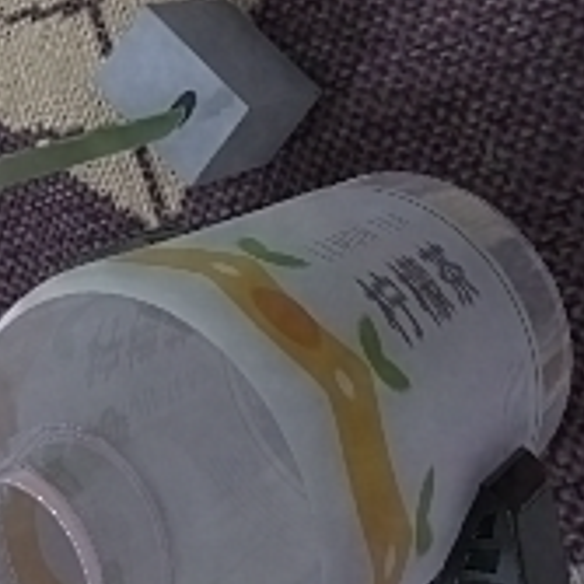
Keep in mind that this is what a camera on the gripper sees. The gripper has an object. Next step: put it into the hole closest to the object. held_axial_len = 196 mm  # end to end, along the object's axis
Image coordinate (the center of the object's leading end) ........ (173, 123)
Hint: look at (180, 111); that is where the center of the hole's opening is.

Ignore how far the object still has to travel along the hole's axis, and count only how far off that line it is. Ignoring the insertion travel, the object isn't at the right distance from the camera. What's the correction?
Move it farther from the camera.
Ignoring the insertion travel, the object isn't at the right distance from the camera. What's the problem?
It's too close to the camera.
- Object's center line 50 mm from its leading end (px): (38, 164)
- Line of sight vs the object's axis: 30°
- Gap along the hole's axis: 0.009 m
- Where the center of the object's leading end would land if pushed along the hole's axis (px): (195, 118)
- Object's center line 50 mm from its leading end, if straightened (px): (35, 154)
